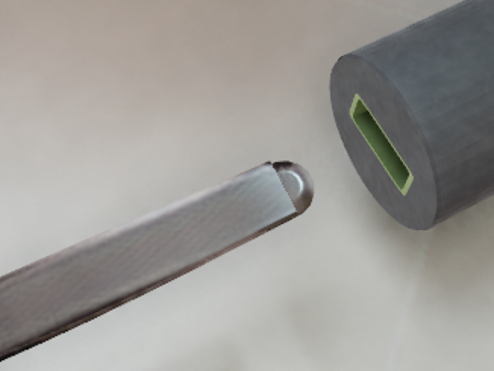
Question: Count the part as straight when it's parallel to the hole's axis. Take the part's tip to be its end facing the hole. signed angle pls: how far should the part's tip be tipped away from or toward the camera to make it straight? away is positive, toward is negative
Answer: +8°
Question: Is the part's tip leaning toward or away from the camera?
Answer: It's leaning toward the camera.
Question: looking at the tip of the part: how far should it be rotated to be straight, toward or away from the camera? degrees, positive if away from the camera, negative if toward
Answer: +8°
